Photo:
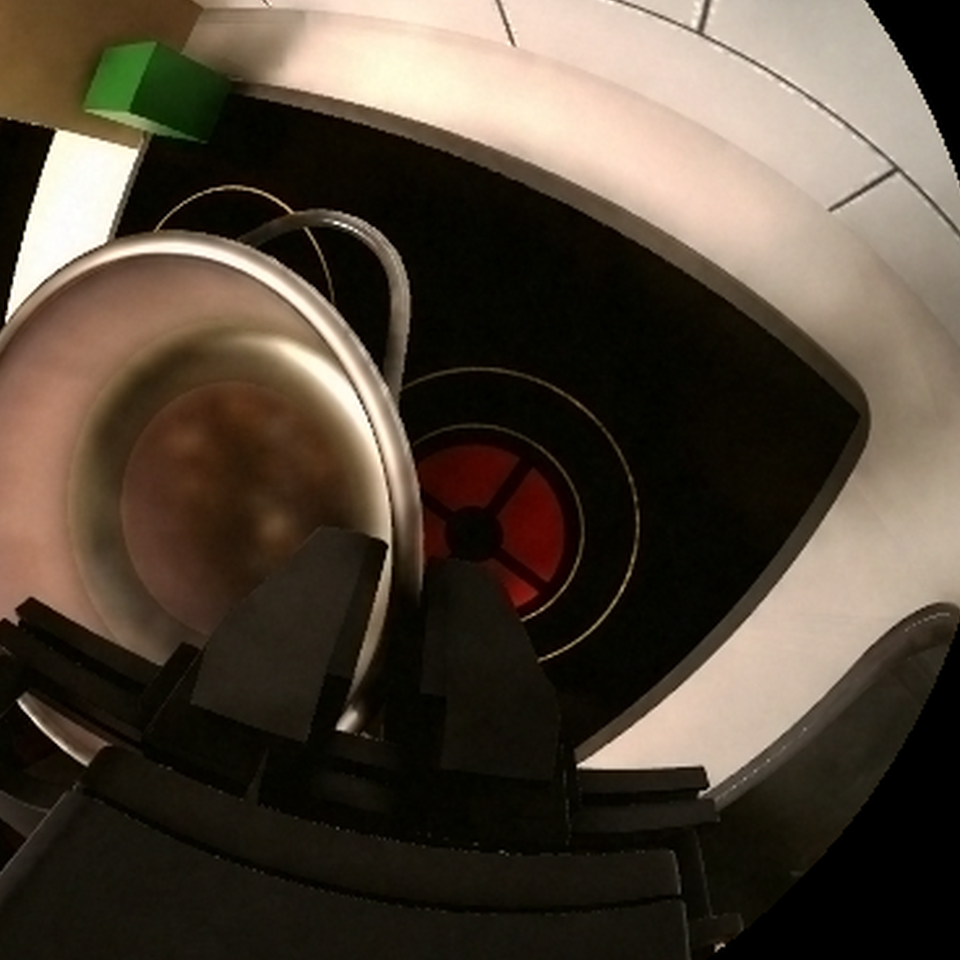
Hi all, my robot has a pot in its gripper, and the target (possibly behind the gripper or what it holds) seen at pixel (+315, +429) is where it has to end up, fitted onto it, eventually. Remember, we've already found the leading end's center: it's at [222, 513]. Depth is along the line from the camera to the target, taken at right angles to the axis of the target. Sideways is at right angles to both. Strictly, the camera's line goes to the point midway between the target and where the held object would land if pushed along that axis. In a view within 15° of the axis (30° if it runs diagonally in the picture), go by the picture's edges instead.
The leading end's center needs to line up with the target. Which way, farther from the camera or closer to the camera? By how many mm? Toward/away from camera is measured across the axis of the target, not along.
closer, 23 mm

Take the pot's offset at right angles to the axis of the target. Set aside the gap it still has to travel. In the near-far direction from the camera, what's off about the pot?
It's too far from the camera.

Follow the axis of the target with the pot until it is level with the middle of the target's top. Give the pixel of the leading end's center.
[277, 491]

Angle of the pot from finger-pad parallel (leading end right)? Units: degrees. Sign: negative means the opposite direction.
+7

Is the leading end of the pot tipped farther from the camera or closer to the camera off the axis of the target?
farther

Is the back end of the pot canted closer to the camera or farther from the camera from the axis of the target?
closer

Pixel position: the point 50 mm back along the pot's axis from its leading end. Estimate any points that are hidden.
[104, 527]

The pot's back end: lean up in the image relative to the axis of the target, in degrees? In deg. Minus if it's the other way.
+8

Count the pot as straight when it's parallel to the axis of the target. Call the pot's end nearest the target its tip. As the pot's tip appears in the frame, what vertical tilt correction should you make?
Tip tilted up

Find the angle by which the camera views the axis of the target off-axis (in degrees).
33°

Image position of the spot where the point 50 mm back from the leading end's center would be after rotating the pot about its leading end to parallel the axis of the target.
[74, 571]
